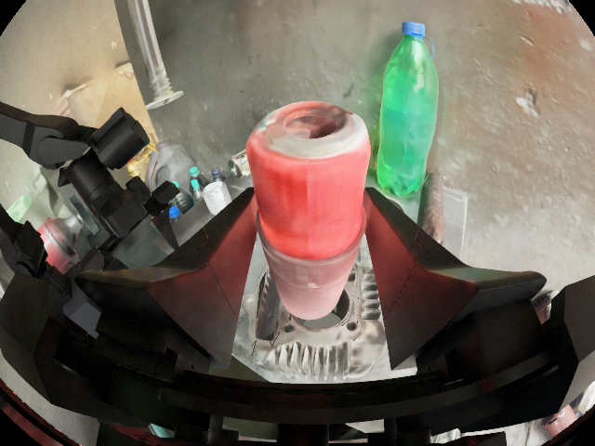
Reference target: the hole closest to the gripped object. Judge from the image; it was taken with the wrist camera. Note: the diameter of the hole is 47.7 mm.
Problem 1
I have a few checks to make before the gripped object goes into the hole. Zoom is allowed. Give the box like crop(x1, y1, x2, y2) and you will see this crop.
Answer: crop(130, 40, 440, 350)
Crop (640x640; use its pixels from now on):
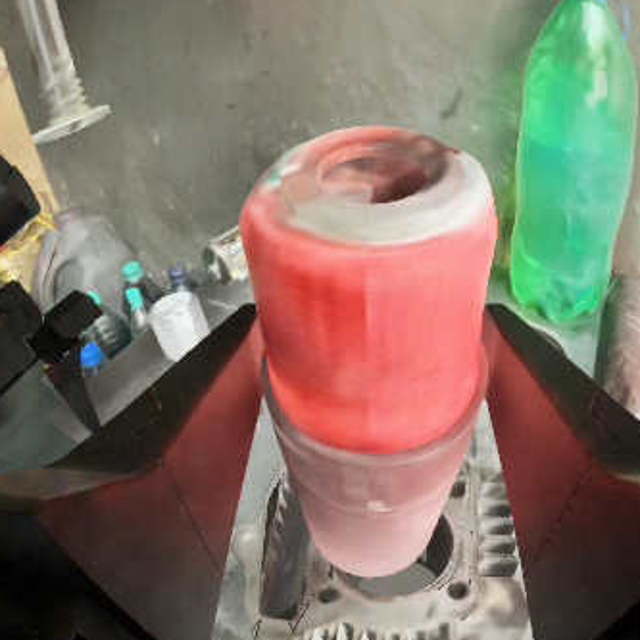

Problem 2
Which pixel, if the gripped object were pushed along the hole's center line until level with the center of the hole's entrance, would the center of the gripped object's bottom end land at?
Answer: [375, 543]

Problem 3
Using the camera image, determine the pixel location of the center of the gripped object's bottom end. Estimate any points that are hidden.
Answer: [371, 517]

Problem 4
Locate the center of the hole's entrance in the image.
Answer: [393, 541]

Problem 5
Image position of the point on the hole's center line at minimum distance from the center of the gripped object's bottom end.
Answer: [391, 515]

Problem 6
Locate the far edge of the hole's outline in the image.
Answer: [386, 492]

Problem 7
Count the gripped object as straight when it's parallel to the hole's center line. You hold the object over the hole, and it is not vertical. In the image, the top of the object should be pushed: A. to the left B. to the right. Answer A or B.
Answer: A

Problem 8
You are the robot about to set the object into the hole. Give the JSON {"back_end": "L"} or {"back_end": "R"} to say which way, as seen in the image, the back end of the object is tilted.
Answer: {"back_end": "R"}

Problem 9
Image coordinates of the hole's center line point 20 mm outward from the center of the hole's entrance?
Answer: [391, 518]

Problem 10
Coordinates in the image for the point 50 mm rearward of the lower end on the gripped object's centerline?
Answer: [372, 458]

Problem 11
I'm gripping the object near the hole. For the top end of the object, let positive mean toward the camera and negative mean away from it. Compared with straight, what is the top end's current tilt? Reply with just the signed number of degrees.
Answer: 11

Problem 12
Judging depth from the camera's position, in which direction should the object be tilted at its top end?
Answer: Away from the camera's position

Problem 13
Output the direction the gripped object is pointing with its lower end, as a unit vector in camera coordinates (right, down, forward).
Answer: [0.04, 0.58, 0.82]
